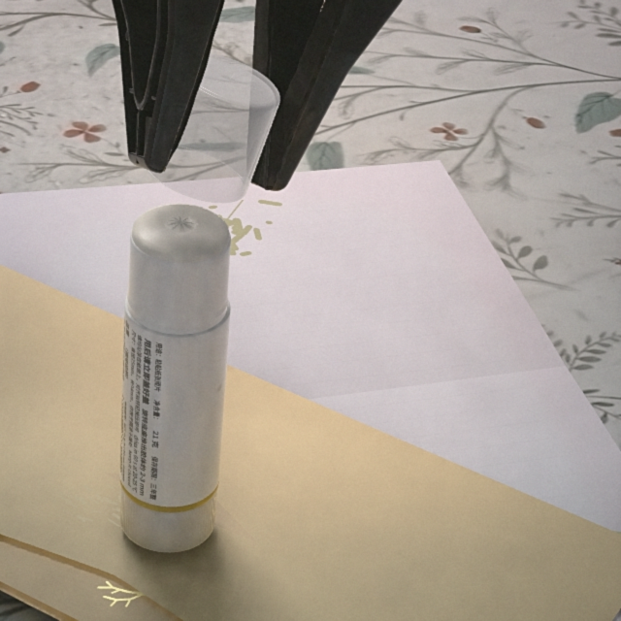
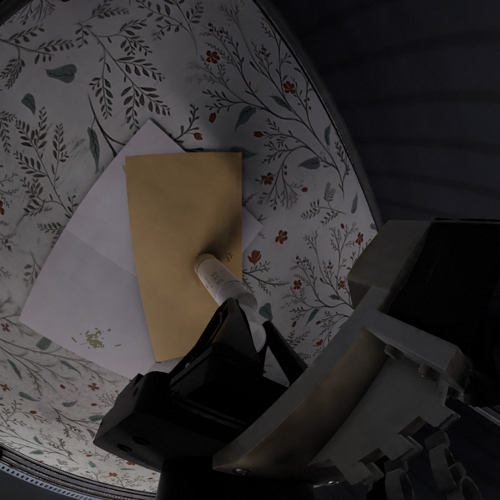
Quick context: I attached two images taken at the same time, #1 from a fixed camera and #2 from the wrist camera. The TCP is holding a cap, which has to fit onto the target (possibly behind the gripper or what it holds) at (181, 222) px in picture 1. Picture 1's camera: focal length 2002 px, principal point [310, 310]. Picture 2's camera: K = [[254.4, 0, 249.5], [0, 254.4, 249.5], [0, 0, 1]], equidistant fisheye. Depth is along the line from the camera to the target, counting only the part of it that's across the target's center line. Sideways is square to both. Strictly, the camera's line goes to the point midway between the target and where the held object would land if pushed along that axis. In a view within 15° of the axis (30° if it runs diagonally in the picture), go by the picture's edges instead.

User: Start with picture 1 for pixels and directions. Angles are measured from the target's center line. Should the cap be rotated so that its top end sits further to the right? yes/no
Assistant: no
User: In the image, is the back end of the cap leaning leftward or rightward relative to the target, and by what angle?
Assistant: Rightward, 16°
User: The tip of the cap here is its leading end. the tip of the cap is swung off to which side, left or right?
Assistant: left
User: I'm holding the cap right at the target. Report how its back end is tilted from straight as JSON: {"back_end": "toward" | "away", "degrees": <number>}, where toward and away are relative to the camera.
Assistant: {"back_end": "away", "degrees": 6}
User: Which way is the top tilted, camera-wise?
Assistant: Away from the camera.
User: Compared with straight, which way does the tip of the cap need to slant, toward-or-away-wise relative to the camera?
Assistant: Away from the camera
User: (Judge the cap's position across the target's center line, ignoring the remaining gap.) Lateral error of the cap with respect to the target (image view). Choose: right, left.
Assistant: Right
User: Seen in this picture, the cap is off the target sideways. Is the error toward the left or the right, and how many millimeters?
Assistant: Toward the right, 2.4 mm
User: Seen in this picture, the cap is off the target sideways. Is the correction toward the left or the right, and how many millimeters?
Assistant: Toward the left, 2.4 mm
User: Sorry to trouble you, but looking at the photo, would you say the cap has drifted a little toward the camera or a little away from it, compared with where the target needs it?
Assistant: away
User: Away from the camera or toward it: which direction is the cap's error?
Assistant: Away from the camera.
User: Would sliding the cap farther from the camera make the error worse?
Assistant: Yes
